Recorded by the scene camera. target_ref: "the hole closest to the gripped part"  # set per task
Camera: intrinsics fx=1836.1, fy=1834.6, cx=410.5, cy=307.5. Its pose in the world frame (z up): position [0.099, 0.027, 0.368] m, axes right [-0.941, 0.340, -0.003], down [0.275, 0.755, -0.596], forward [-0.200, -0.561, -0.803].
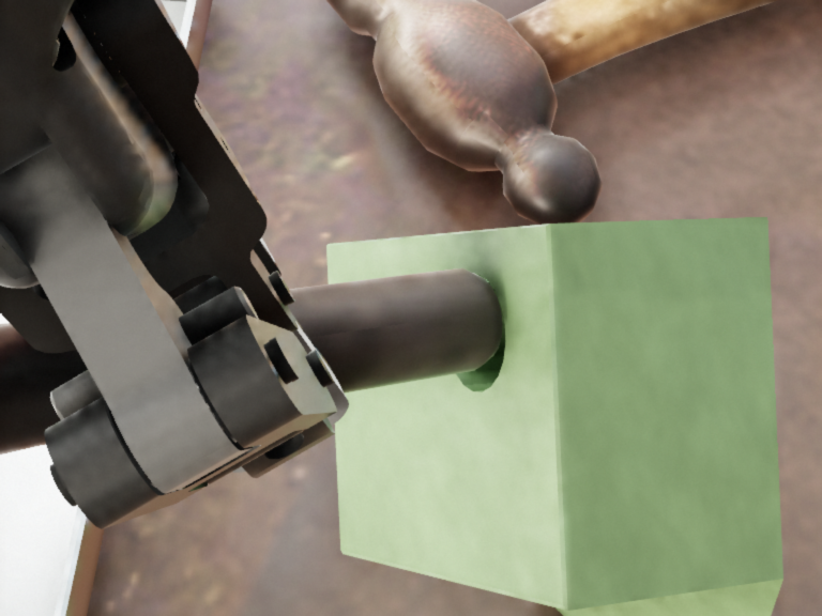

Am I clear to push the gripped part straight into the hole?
No. Tilt the gripped part's back end 4° up in the image and 2° away from the camera, pivoting on its leading end. Shift the gripped part 2.6 mm down in the image and 3.3 mm away from the camera. Then guide it straight in.

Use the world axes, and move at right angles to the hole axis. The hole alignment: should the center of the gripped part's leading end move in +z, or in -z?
-z

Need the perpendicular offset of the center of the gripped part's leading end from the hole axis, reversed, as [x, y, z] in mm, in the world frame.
[1.5, 0.0, -3.9]

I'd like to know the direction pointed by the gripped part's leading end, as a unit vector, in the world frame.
[-0.94, -0.08, -0.33]

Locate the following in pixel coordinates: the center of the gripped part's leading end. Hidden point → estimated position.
(478, 317)

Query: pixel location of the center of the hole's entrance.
(474, 332)

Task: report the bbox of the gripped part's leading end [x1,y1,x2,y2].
[453, 270, 504, 363]

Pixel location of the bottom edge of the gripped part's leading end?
(484, 364)

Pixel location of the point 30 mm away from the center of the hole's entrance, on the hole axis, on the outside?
(320, 342)

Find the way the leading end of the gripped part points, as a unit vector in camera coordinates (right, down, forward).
[0.86, -0.12, 0.50]

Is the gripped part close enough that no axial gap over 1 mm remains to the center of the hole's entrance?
Yes

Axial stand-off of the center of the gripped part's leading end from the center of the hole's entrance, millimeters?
0.9 mm

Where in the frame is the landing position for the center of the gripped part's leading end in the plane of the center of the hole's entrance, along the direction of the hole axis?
(483, 317)

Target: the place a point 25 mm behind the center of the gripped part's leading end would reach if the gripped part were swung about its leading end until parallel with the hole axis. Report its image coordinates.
(349, 325)

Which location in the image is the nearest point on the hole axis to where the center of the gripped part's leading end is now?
(470, 332)
